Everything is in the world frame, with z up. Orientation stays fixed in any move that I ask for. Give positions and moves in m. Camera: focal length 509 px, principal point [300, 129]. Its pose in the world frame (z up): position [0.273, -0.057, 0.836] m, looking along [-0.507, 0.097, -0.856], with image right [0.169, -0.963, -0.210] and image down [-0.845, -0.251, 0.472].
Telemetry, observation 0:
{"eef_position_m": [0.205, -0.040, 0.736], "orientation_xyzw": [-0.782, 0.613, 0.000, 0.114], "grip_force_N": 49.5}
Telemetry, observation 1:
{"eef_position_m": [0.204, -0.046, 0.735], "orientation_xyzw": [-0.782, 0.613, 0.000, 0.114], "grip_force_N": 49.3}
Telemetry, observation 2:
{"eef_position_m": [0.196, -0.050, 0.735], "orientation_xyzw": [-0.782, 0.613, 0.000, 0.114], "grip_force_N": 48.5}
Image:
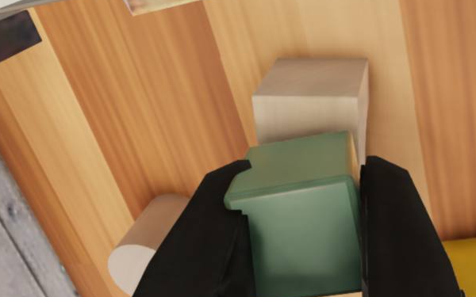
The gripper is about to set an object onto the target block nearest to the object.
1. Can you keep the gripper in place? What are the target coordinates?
[0.196, -0.050, 0.735]
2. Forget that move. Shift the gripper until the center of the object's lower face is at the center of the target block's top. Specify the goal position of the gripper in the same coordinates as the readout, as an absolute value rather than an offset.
[0.188, -0.050, 0.727]
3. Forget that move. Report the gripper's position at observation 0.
[0.205, -0.040, 0.736]
